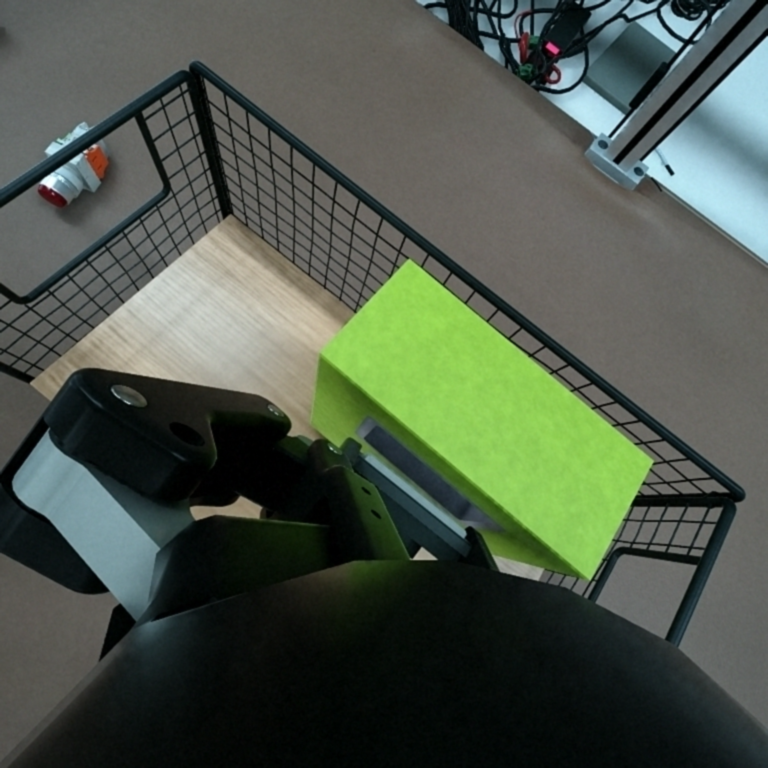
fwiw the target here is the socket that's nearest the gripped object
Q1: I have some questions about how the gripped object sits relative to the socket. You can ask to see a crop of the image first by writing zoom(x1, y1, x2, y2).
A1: zoom(340, 330, 560, 550)
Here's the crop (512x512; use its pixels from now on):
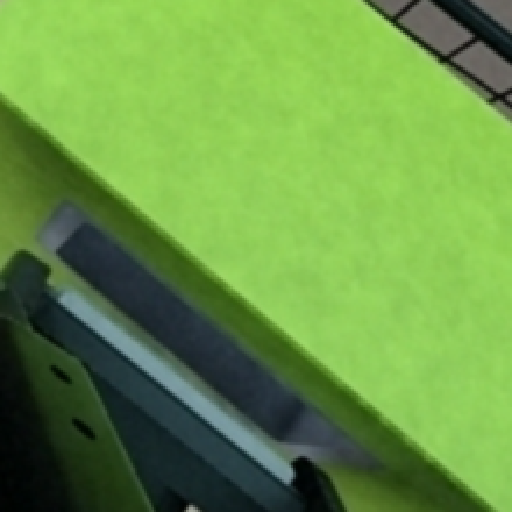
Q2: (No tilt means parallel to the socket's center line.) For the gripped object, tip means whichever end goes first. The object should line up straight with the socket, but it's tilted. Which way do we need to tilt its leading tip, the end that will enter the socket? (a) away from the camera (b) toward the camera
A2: a
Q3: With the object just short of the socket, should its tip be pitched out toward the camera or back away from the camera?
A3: Back away from the camera
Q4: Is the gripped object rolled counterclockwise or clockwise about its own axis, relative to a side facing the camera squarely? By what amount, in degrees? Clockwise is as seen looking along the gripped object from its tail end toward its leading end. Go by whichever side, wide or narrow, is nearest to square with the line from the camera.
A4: clockwise, 12°
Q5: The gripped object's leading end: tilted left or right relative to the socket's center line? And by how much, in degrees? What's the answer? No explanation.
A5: right, 1°
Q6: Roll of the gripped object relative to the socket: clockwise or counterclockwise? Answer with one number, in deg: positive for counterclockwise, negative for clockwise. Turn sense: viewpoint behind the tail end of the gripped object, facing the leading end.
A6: -1
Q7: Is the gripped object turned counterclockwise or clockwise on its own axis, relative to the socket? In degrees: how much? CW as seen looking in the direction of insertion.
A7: clockwise, 1°
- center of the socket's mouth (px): (190, 341)
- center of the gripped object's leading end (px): (171, 366)
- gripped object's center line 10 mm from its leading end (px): (133, 416)
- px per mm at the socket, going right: 6.1
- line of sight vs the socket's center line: 78°
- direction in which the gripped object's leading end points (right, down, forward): [0.62, -0.77, 0.12]
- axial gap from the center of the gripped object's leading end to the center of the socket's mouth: 6.1 mm
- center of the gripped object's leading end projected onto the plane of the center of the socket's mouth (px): (193, 336)
